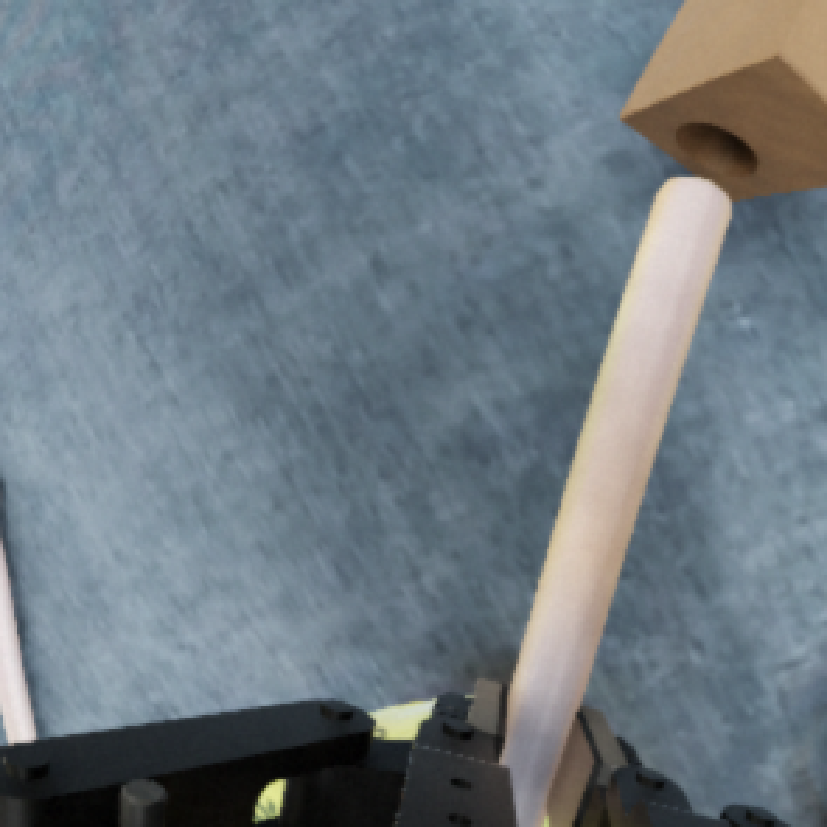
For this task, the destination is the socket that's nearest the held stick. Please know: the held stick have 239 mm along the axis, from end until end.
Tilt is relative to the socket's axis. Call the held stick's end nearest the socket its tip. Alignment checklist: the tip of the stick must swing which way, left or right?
right

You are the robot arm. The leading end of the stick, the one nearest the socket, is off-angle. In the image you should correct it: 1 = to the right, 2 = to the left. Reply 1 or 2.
1

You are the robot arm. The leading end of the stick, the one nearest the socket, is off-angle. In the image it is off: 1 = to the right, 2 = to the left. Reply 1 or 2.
2

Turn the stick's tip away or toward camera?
away

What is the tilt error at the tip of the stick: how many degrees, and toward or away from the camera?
4° toward the camera

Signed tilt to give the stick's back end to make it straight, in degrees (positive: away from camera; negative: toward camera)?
-4°

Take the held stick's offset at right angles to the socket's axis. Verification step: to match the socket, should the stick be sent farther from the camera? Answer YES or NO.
NO

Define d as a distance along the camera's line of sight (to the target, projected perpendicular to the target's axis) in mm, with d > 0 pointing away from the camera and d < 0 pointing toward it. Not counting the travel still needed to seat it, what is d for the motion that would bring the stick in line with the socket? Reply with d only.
-3.4

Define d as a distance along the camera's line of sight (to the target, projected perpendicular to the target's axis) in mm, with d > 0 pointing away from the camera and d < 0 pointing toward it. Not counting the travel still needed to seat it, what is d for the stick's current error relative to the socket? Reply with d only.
3.4
